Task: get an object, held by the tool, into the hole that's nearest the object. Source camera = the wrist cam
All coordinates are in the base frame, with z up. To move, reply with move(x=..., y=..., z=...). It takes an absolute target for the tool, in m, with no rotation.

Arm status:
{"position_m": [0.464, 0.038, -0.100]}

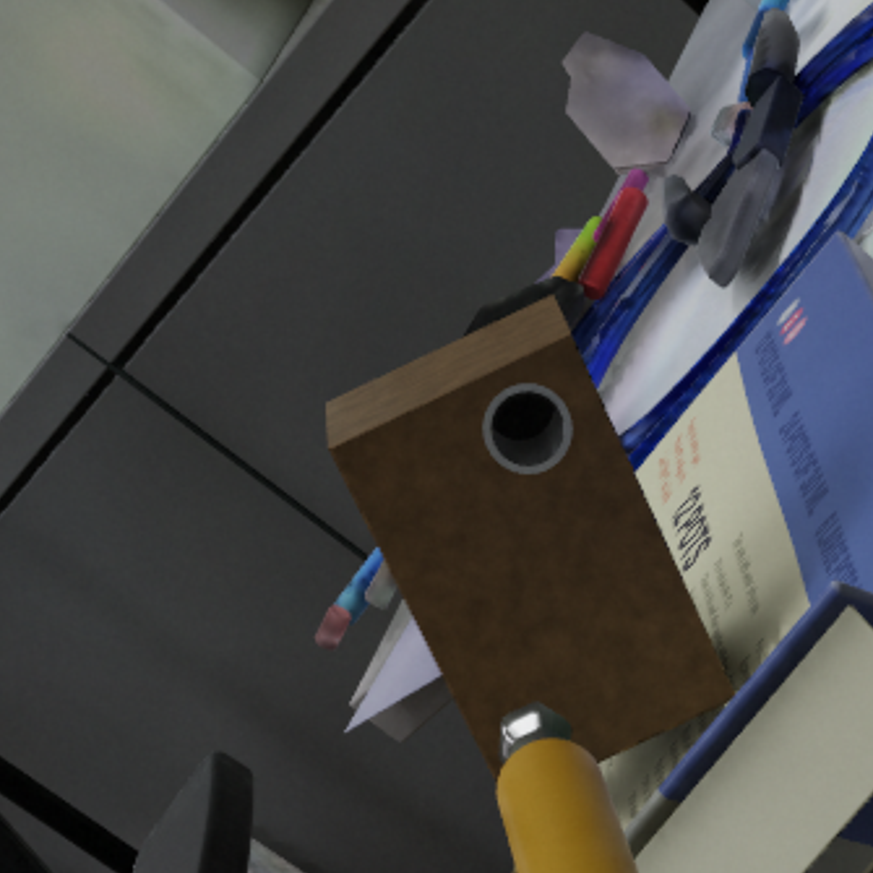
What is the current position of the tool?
[0.464, 0.038, -0.100]
